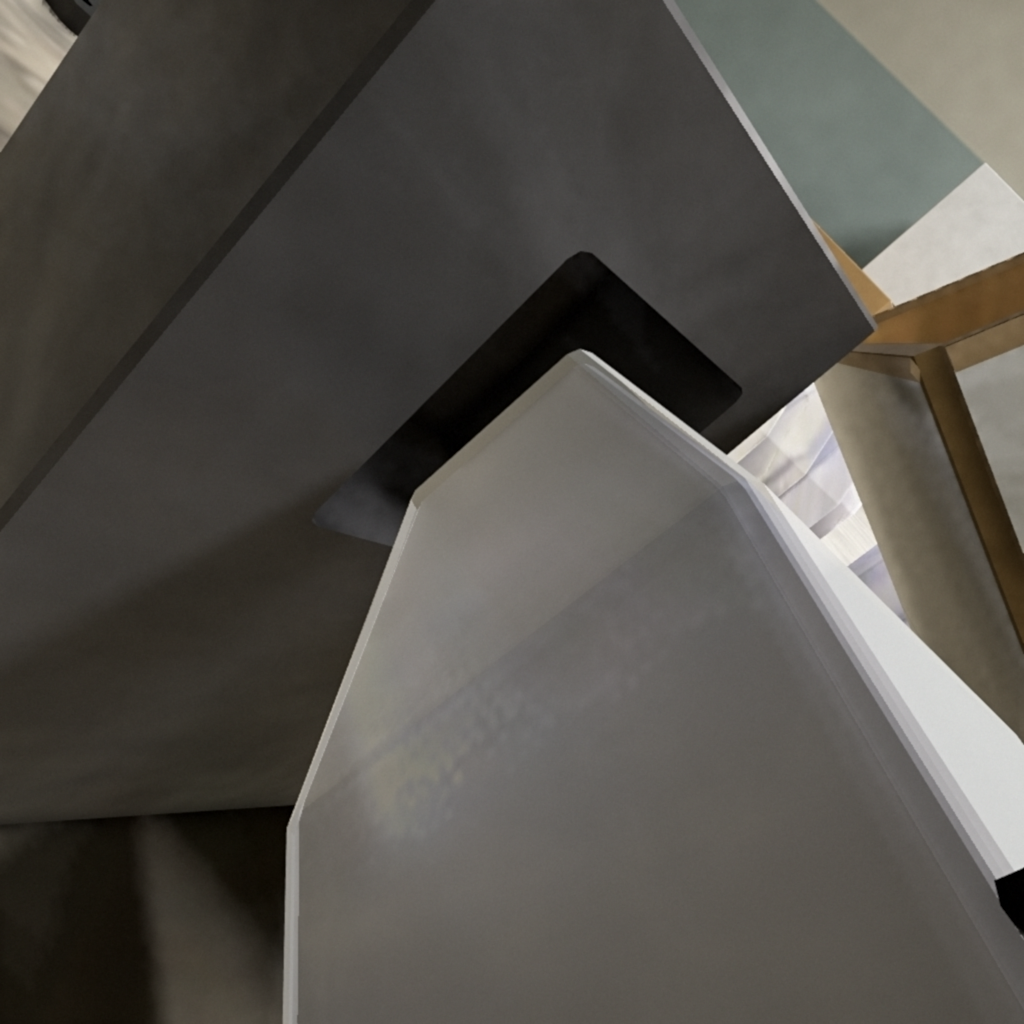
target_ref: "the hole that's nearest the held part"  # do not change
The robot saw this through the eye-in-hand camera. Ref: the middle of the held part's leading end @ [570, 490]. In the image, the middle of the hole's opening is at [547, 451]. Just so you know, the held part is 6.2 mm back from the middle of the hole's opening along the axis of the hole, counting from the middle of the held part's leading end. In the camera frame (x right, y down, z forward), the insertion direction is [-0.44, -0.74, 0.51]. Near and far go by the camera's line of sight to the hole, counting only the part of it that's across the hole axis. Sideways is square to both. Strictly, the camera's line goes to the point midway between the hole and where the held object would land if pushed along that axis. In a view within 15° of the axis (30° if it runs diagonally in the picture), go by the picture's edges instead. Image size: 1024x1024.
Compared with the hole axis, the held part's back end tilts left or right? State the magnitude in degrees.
Left, 8°

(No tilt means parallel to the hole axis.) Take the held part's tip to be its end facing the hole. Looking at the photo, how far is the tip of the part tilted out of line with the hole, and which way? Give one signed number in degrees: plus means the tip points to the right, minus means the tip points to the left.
8°

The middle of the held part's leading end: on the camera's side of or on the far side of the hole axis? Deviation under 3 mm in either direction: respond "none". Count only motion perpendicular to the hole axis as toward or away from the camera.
none

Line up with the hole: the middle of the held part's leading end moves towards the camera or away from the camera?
Towards

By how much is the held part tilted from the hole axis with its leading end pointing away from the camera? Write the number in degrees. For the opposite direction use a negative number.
21

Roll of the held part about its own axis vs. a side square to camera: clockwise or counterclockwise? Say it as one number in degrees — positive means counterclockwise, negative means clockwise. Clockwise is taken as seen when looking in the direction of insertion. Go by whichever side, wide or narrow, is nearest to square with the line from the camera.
25

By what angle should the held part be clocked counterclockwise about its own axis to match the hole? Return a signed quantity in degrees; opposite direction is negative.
1

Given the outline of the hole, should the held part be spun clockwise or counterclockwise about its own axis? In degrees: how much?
Counterclockwise, 1°

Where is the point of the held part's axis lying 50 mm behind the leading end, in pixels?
[704, 853]

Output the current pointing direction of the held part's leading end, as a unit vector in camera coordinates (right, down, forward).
[-0.17, -0.62, 0.76]

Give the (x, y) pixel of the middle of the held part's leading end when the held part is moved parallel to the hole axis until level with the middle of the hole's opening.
[548, 455]

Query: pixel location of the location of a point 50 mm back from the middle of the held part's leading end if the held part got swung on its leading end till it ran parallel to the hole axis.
[810, 865]

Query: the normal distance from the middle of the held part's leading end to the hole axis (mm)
1.0 mm
